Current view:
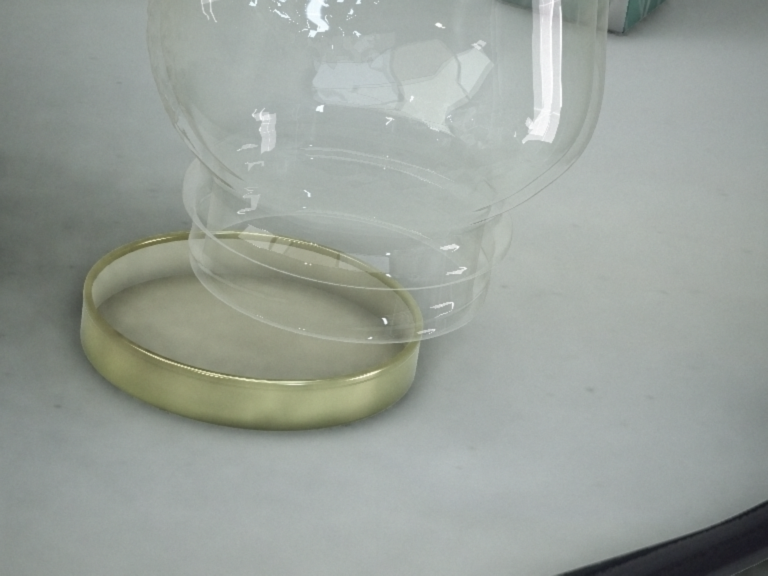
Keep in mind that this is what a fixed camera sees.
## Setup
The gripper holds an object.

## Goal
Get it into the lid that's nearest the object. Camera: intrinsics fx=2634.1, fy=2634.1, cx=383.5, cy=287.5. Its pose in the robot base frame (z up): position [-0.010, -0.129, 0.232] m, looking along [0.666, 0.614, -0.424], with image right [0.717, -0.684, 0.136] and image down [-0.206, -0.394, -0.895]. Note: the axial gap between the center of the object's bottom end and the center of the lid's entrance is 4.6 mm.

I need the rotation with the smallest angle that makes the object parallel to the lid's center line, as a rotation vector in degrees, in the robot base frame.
[-1, 0, 0]
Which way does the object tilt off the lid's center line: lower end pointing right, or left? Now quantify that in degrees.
left, 1 degree
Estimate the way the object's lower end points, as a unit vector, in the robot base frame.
[-0.01, 0.01, -1.00]
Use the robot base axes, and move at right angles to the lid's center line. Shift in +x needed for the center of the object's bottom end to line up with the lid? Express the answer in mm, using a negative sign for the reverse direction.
-15.7
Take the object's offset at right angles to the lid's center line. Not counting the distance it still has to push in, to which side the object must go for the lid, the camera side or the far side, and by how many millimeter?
To the camera side, 7.1 mm.
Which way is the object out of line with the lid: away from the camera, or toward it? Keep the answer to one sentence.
It is out of line away from the camera.
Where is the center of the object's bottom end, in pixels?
(337, 275)
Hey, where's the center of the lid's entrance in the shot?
(254, 301)
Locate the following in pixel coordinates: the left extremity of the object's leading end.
(188, 253)
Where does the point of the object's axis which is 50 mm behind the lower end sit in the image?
(375, 36)
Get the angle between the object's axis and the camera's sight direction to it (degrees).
65 degrees
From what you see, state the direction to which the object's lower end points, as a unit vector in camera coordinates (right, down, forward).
[-0.15, 0.89, 0.43]
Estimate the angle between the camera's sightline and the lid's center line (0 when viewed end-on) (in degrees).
64 degrees
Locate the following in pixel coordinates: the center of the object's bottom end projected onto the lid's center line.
(257, 280)
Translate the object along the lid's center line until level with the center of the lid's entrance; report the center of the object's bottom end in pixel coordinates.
(334, 296)
